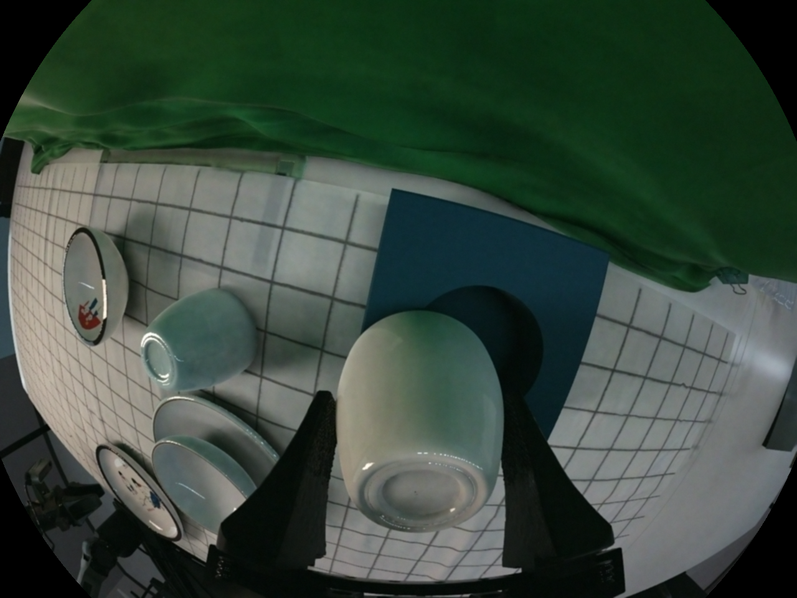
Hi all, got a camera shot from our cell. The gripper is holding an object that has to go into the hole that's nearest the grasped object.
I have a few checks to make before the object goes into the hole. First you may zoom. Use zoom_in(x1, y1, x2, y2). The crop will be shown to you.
zoom_in(220, 168, 650, 598)
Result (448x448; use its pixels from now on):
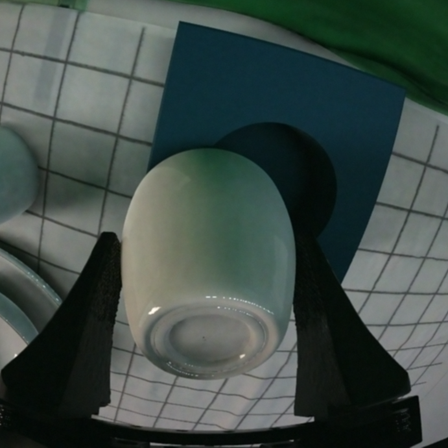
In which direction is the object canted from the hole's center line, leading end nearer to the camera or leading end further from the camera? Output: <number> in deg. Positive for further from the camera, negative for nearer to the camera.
-4
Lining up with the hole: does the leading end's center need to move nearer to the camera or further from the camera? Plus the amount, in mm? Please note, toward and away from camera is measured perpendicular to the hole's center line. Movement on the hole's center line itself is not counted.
Nearer, 1.6 mm
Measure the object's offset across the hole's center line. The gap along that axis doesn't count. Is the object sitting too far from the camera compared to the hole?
Yes
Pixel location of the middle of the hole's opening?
(265, 200)
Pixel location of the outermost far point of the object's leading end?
(223, 279)
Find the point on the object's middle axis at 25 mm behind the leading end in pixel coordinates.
(206, 250)
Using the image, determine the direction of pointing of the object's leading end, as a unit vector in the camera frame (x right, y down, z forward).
[0.04, -0.22, 0.97]
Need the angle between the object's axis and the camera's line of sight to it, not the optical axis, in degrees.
29°
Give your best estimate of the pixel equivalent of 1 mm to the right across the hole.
2.0
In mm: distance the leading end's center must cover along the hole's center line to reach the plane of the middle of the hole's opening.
2.9 mm
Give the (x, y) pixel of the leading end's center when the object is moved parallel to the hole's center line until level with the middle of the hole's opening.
(205, 219)
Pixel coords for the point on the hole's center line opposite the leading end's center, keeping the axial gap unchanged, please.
(266, 202)
